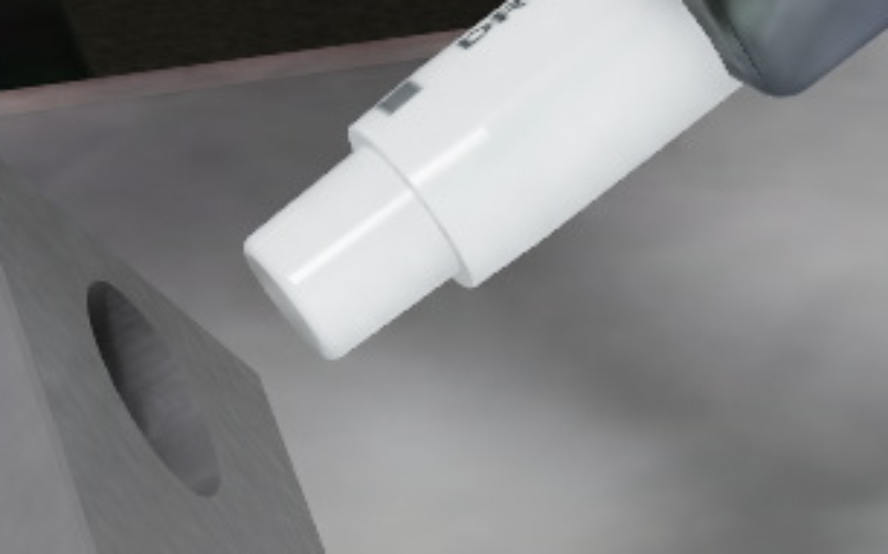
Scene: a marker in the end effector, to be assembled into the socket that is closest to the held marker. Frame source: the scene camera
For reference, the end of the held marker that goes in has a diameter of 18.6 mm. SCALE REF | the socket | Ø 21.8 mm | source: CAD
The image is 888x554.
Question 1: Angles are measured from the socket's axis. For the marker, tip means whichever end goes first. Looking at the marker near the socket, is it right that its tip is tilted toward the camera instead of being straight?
Yes

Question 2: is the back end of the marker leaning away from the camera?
yes

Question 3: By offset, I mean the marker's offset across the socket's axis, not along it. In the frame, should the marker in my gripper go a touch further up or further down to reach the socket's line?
down

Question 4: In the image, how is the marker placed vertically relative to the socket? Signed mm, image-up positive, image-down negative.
+1 mm

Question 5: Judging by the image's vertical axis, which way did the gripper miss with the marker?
Up

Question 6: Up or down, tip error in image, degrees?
Down 8°

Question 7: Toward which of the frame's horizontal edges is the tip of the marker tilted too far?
Toward the bottom edge
